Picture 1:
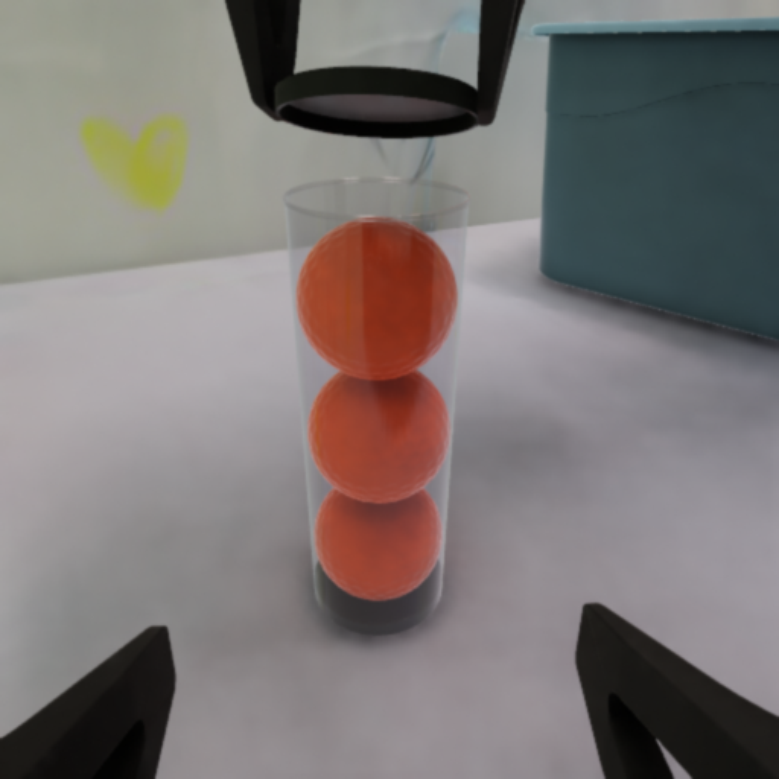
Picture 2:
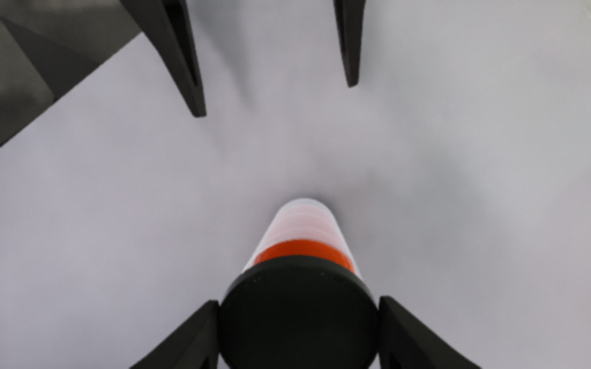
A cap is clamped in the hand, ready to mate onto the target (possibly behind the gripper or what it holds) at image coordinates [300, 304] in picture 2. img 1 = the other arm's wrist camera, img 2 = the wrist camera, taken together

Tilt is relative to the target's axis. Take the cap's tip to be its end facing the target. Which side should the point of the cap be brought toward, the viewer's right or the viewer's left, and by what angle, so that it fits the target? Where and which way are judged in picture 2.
The viewer's right, 2°
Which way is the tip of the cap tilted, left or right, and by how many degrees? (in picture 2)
Left, 2 degrees
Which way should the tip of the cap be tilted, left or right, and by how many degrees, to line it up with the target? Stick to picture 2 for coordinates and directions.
Right, 2 degrees
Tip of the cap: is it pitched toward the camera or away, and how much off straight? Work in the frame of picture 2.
Toward, 16°
